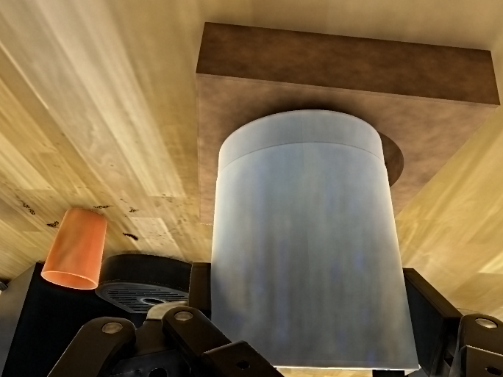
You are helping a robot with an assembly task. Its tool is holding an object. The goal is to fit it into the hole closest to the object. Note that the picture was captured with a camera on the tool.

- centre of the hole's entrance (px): (320, 171)
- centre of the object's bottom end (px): (297, 153)
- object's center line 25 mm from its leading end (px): (299, 210)
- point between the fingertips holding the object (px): (296, 280)
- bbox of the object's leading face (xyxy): [219, 107, 380, 185]
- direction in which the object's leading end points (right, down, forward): [0.02, -0.96, 0.29]
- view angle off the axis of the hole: 57 deg
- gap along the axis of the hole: 5 mm
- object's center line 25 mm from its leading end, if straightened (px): (294, 207)
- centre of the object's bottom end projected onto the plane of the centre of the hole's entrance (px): (297, 143)
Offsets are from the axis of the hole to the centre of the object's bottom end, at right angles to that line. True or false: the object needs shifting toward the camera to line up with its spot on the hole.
False
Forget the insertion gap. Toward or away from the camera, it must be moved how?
Away from the camera
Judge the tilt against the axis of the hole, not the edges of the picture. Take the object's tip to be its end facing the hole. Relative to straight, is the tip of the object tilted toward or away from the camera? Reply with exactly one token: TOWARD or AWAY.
TOWARD
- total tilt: 9 deg
